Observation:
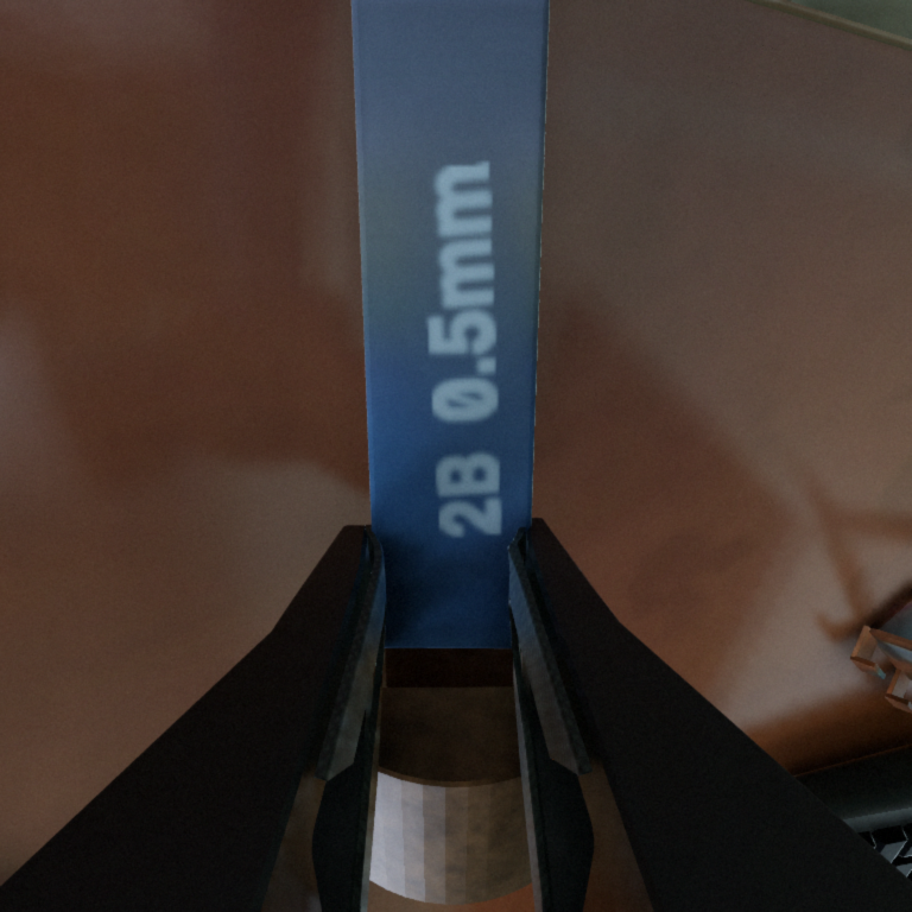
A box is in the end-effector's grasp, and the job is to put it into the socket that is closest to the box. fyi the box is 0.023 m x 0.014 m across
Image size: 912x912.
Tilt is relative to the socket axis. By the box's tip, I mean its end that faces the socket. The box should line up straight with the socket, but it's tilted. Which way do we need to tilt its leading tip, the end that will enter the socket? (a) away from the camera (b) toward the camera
a
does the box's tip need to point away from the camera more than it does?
yes
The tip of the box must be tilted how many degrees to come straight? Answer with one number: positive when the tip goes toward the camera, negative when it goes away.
-14°
